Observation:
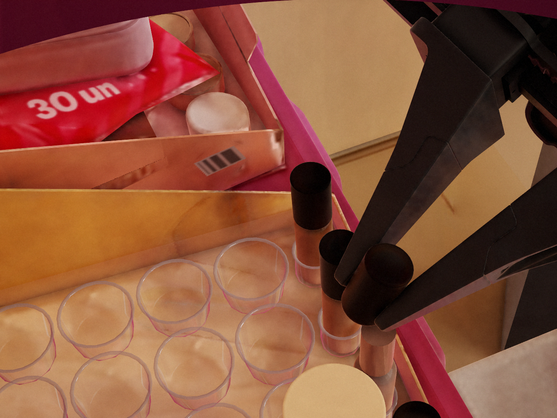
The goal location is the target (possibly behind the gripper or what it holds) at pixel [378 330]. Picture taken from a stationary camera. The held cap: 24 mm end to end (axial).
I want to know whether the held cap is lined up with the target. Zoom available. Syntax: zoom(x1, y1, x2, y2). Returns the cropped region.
zoom(270, 230, 420, 380)
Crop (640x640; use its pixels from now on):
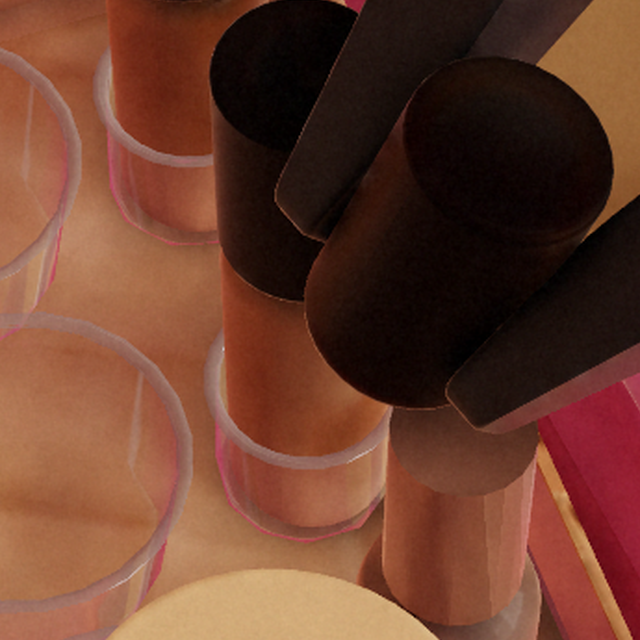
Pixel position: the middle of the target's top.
(463, 430)
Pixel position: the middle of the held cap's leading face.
(400, 320)
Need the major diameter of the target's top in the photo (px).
151 px
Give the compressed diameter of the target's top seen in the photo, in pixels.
129 px
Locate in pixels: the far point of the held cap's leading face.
(406, 233)
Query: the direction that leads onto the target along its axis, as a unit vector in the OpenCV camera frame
[0.05, 0.61, 0.79]
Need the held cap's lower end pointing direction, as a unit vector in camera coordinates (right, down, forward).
[-0.23, 0.56, 0.79]
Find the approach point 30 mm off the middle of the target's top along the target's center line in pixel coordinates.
(482, 207)
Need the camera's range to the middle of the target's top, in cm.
29.0 cm
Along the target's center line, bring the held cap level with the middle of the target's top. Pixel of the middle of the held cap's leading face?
(395, 414)
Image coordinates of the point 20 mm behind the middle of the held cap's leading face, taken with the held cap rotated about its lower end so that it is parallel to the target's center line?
(408, 164)
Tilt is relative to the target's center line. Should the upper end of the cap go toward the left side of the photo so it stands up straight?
Yes
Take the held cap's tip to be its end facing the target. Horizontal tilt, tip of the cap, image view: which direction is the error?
Left
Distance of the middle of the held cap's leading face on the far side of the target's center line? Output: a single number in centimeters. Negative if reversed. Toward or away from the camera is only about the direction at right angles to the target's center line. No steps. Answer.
0.09
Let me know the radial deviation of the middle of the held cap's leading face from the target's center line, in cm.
0.52 cm
